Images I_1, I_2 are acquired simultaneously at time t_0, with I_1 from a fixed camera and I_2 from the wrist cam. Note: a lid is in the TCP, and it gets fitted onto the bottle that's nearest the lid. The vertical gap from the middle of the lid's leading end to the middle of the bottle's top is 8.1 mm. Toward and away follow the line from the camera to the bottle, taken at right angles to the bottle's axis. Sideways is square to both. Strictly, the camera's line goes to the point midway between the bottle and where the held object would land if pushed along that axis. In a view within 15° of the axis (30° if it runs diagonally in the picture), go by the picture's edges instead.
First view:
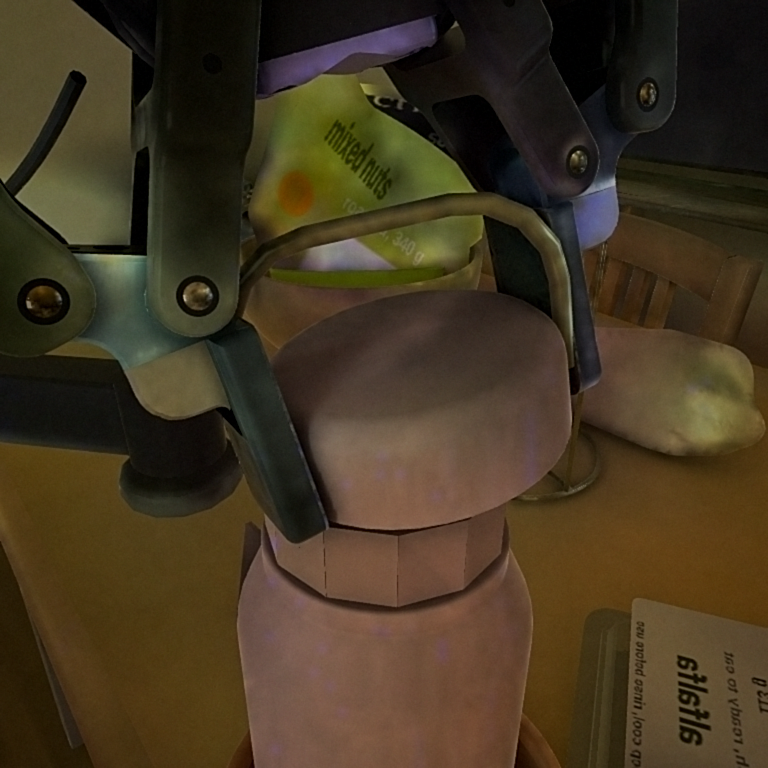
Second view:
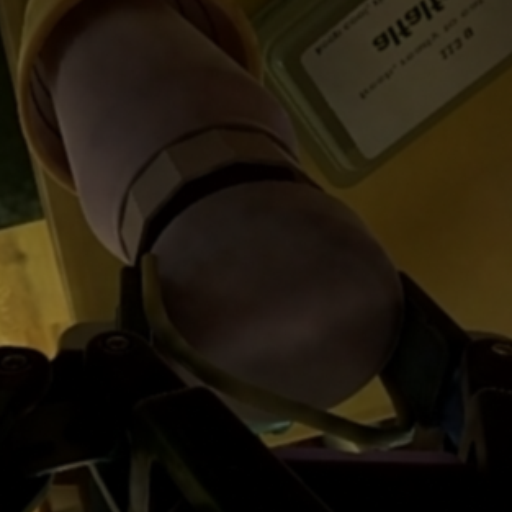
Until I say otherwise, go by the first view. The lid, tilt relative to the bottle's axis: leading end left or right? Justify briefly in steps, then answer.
Leading end at (420, 430)
30 mm back along its center line: (392, 294)
If it were straight, that would be at (425, 289)
The difference has a component of 32.6 px left
At about 5.48 px/mm, that's 32.6 / 5.48 = 5.9 mm
Its back end leans asin(5.9 / 30) = 11° that way, so its leading end points right
So: right

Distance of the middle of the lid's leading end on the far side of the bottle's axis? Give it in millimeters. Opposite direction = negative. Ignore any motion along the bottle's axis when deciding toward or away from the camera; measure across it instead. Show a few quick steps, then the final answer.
The first view: leading end at (420, 430), bottle at (385, 454)
The second view: leading end at (258, 287), bottle at (234, 250)
Let g be the gap along the axis, d the offset away from the first view's camera, and s the offset to the right in the first view
s ≈ 7.1 mm
In the first view it looks 4.9 mm out along the axis: 0.84 g + 0.54 d - 0.02 s = 4.9
In the second view it looks 0.2 mm across the axis (right is positive): 0.89 d + 0.45 s = 0.2
Solving: g = 8.2 mm, d = -3.4 mm
So: -3.4

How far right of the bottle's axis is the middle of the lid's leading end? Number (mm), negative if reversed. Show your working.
Leading end at (420, 430), bottle at (385, 454)
Gap along the axis ≈ 8.1 mm
Pushed straight on, it lands at (419, 464)
Its miss has a component of 33.7 px right
Scale that way ≈ 4.74 px/mm
Offset = 33.7 / 4.74 = 7.1 mm
So: 7.1

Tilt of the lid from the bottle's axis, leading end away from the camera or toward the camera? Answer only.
away
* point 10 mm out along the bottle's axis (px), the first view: (386, 413)
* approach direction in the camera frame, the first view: [-0.01, 0.89, 0.45]
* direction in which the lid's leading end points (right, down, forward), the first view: [0.19, 0.86, 0.48]
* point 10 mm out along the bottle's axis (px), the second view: (248, 272)
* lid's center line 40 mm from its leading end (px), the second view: (296, 399)
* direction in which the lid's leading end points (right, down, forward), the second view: [0.03, -0.46, 0.89]
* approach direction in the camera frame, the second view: [-0.17, -0.51, 0.84]
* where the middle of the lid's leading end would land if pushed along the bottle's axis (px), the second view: (247, 269)

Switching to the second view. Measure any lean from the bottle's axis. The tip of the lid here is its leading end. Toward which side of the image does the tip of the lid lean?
Right

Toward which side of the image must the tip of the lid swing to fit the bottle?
Left

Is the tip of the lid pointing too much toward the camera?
No

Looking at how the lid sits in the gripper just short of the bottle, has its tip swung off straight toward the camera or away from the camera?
Its tip has swung 9° away from the camera.
